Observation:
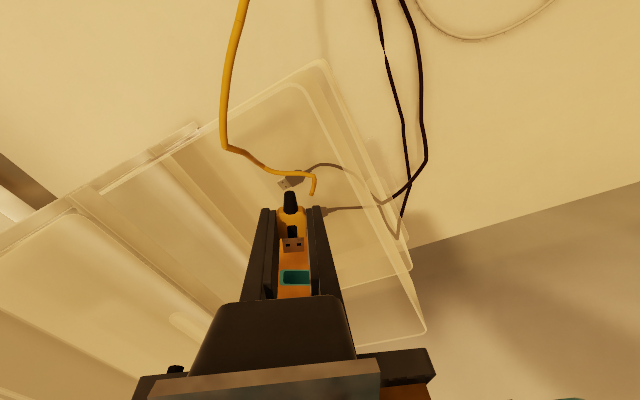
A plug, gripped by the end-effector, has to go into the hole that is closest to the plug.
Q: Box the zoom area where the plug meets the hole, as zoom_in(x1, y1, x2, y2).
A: zoom_in(210, 170, 370, 330)
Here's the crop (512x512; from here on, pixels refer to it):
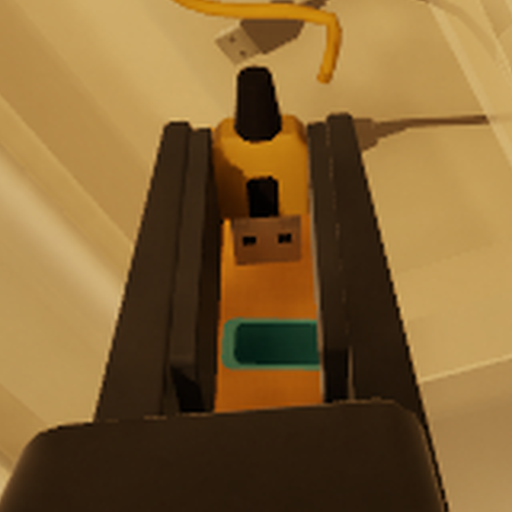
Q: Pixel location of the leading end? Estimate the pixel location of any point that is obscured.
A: [268, 254]
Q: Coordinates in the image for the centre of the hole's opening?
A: [283, 343]
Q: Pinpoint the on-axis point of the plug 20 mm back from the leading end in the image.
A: [262, 170]
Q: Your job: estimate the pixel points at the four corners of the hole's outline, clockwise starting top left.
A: [235, 322], [330, 323], [333, 364], [233, 364]
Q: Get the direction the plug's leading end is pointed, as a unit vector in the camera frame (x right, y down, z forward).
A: [-0.01, 0.81, 0.59]
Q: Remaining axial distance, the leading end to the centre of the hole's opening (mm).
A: 16.2 mm
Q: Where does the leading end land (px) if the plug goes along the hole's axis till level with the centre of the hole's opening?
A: [263, 314]
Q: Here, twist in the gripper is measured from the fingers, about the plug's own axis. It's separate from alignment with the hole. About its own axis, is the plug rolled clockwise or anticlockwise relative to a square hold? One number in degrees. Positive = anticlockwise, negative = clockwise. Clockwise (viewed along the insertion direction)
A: 0.8
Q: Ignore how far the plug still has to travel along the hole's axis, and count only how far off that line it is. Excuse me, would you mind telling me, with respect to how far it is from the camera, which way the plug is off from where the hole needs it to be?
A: Too far from the camera
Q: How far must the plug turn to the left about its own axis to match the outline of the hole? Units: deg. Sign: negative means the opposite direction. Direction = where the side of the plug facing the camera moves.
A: 1.5
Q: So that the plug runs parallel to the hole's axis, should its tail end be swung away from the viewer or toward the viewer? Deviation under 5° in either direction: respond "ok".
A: ok
